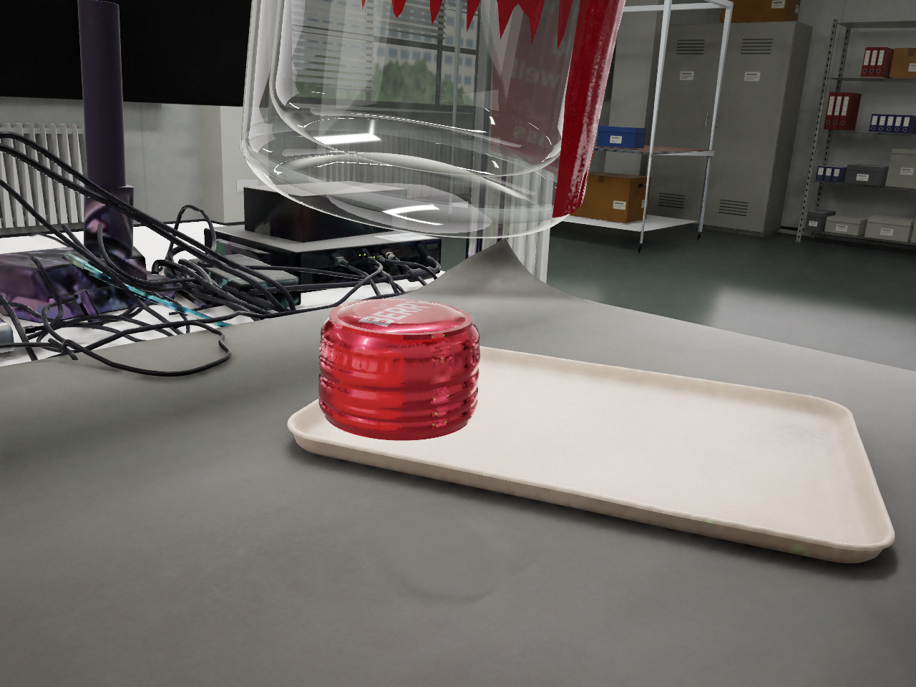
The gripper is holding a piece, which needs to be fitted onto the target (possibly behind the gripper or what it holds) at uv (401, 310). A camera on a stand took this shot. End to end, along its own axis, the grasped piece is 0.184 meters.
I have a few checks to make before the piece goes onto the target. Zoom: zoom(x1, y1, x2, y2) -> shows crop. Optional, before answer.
zoom(170, 0, 700, 530)
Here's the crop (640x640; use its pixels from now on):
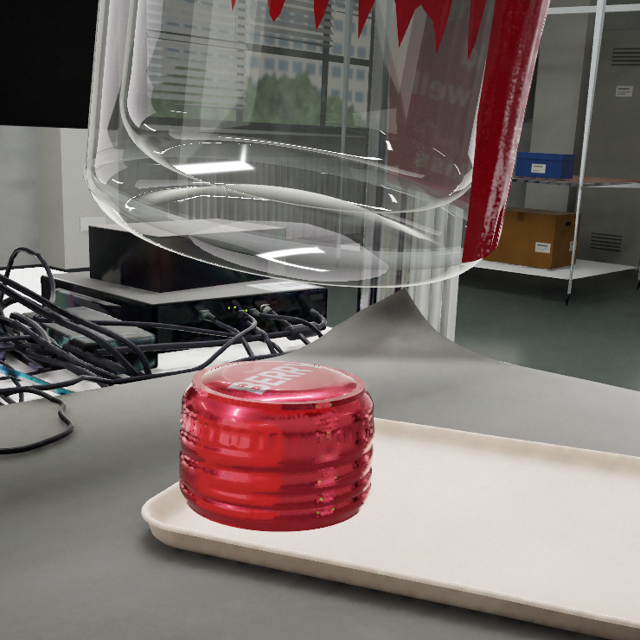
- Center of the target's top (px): (279, 374)
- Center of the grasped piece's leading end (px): (290, 230)
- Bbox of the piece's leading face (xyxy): [96, 181, 474, 296]
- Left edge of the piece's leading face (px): (99, 201)
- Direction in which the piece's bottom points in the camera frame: [-0.17, 0.89, 0.42]
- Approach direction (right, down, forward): [-0.05, 0.96, 0.28]
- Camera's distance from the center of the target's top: 13.9 cm
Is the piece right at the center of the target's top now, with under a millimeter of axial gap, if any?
No
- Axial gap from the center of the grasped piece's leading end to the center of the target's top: 21 mm
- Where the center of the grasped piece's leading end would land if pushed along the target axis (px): (285, 383)
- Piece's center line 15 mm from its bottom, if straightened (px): (293, 113)
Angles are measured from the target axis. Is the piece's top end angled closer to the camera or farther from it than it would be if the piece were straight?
It's angled closer to the camera.
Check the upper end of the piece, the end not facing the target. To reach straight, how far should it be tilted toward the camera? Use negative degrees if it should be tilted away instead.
-9°
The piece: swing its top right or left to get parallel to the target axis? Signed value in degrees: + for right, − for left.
-6
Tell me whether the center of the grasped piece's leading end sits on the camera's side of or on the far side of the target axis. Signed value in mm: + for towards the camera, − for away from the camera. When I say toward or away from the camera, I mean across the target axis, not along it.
5
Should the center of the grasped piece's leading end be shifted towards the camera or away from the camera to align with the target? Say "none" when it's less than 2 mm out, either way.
Away
